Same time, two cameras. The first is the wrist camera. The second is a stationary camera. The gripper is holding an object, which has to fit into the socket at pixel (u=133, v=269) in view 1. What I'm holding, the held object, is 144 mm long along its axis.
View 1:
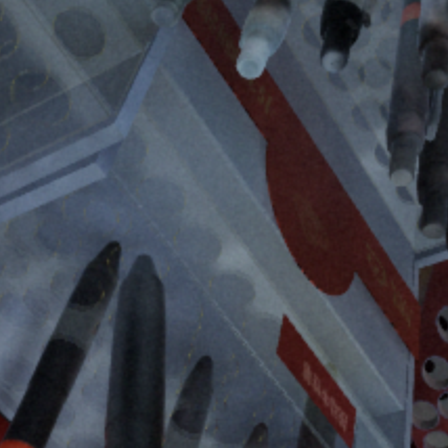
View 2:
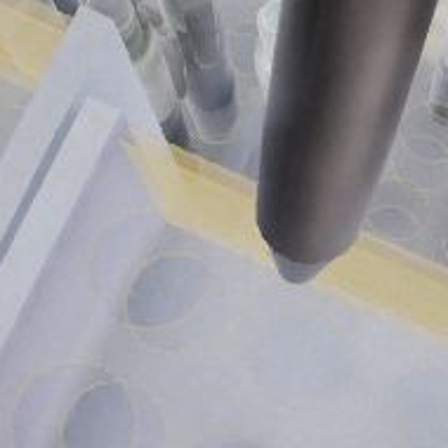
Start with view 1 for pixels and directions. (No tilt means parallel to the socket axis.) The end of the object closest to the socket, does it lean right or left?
It leans left.

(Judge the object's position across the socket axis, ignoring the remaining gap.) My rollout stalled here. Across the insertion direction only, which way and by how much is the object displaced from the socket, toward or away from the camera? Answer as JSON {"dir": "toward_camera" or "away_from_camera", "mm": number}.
{"dir": "toward_camera", "mm": 6.4}

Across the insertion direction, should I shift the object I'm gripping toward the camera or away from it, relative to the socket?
I should shift it away from the camera.

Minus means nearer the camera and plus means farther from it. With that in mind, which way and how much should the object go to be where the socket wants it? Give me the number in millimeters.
+6.4 mm

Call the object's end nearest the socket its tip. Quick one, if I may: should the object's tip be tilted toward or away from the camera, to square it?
Toward

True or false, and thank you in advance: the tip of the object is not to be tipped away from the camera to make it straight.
True

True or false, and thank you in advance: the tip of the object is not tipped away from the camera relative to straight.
False

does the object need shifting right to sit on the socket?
no
